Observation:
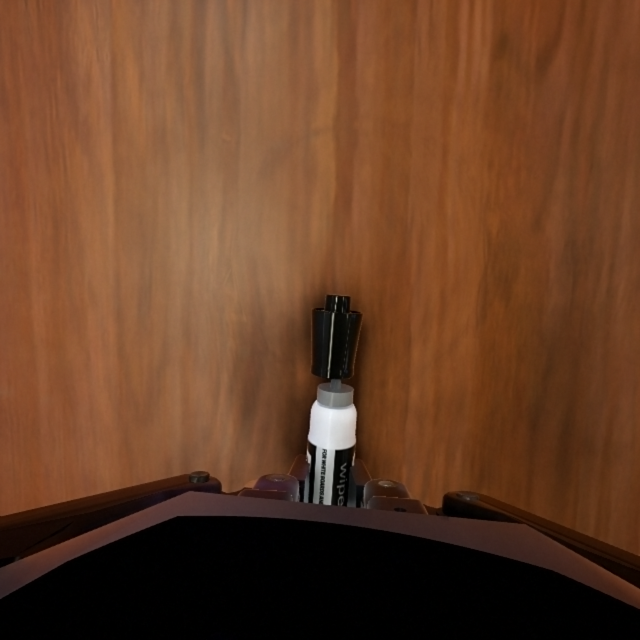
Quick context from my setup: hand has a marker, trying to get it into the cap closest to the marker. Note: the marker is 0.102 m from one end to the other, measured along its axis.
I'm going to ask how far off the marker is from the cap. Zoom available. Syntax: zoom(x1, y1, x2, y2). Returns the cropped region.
zoom(240, 360, 390, 510)
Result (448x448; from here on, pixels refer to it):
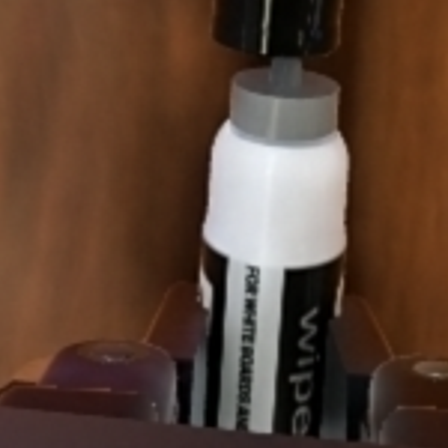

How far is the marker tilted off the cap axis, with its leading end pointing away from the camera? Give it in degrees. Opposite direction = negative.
0
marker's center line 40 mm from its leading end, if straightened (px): (260, 366)
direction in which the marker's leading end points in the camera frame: [0.07, -0.99, -0.10]
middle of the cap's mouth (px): (274, 40)

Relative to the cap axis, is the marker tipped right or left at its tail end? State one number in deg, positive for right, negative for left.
1
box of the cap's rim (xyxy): [215, 26, 331, 57]

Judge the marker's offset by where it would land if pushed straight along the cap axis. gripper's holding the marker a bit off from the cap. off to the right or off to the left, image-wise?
to the right

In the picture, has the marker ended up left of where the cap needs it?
No
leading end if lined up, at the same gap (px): (273, 50)
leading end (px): (287, 52)
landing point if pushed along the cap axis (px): (288, 42)
